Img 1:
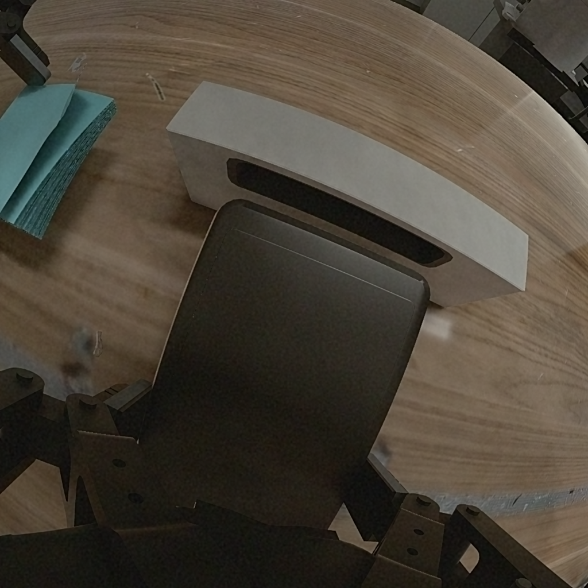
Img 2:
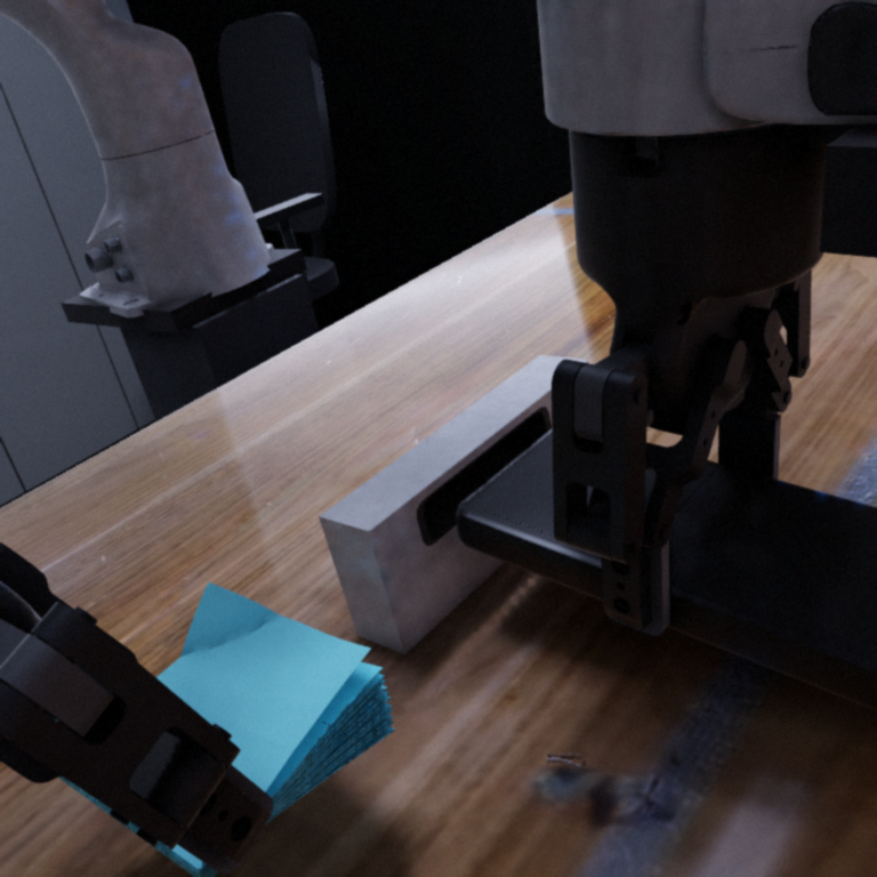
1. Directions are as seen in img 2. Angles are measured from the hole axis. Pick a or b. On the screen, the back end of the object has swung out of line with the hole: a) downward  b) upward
a
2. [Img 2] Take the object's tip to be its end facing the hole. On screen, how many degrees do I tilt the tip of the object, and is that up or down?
6°, down
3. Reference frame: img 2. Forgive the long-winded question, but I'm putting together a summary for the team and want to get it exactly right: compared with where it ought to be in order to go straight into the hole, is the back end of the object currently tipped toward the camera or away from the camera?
Away
